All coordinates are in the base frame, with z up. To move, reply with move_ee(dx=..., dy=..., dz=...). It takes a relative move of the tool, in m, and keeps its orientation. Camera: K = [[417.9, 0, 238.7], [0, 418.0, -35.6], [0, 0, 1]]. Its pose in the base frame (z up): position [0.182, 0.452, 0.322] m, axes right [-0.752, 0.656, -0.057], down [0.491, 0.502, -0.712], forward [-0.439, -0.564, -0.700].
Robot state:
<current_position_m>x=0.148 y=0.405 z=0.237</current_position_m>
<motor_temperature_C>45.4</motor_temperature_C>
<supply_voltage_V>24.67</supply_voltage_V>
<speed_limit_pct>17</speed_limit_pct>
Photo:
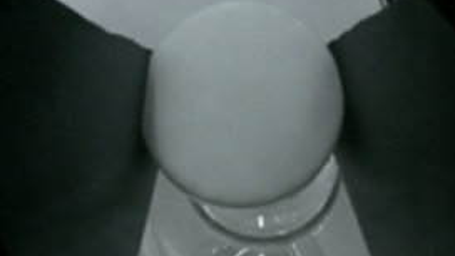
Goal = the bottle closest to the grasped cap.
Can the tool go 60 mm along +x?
move_ee(dx=0.060, dy=0.000, dz=0.000)
